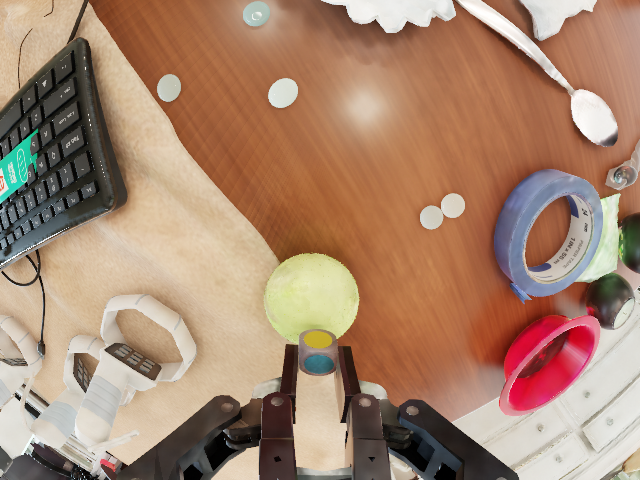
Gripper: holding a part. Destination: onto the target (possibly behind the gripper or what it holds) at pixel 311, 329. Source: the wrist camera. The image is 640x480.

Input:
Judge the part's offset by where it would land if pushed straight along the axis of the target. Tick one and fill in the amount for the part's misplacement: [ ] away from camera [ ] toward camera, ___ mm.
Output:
Toward camera, 2 mm
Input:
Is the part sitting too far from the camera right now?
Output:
No
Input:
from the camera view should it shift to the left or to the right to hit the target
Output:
to the left
